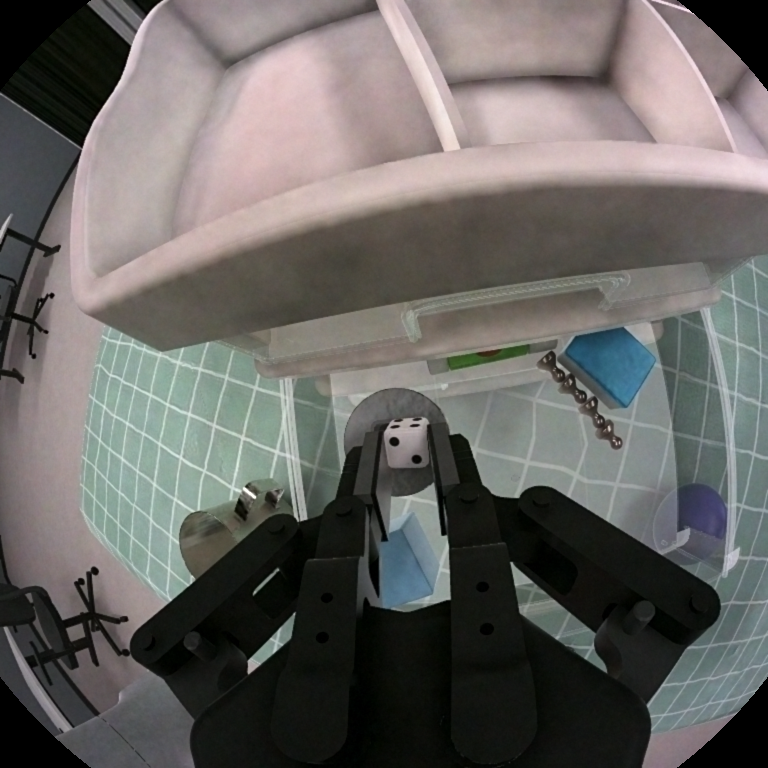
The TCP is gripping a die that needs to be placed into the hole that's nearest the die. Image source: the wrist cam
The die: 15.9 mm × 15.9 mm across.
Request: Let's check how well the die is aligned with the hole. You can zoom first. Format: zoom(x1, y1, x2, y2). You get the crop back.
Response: zoom(360, 370, 520, 530)
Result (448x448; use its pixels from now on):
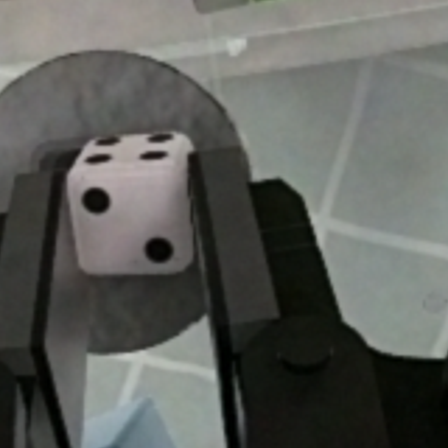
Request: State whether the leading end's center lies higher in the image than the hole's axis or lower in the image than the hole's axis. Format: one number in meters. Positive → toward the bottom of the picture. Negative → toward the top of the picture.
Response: -0.003
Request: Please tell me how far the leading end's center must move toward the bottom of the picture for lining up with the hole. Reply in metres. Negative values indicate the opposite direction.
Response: 0.003
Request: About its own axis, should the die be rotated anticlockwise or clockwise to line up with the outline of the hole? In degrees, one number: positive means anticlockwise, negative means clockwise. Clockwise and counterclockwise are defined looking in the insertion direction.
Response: 2
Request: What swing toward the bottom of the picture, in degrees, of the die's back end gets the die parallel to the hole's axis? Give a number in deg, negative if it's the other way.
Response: -20
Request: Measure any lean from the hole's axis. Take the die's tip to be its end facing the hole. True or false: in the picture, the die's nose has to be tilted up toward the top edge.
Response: False
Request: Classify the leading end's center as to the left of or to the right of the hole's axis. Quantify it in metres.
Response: Right, 0.009 m
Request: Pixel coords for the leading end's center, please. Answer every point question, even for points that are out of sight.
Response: [144, 182]
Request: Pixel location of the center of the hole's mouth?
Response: [98, 203]
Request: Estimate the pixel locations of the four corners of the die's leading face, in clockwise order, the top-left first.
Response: [85, 135], [192, 128], [201, 228], [98, 233]
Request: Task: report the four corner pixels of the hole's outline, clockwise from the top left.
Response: [37, 151], [150, 138], [162, 256], [47, 265]
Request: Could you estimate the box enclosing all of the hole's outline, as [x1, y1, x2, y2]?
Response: [37, 138, 162, 265]
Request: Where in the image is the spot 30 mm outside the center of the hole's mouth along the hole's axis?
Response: [49, 211]
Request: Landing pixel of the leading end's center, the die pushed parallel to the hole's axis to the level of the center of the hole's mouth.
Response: [156, 181]
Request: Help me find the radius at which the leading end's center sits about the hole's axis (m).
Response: 0.010 m
